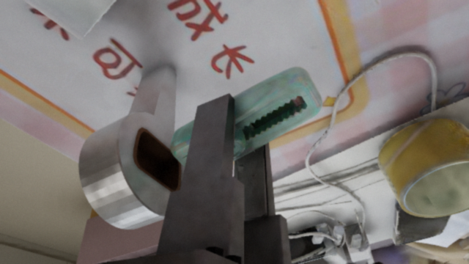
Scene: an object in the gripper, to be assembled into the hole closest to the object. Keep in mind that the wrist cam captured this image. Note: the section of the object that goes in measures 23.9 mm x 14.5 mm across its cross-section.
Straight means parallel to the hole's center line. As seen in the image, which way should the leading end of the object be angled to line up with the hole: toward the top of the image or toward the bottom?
top
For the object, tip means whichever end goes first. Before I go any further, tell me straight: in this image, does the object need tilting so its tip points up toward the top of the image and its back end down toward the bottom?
Yes
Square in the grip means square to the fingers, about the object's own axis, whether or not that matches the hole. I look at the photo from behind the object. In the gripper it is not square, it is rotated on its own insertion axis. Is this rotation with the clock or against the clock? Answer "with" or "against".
with
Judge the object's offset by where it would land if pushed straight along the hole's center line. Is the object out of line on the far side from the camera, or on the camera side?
On the far side from the camera, 6.4 mm.
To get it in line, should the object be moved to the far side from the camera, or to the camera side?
To the camera side, 6.4 mm.
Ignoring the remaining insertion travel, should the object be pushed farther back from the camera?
No.
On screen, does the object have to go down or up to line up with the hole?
Up
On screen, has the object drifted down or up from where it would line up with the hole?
Down
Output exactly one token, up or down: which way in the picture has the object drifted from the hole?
down
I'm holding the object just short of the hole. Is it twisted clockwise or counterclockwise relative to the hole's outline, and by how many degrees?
Clockwise, 8 degrees.
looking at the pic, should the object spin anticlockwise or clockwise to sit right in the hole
anticlockwise
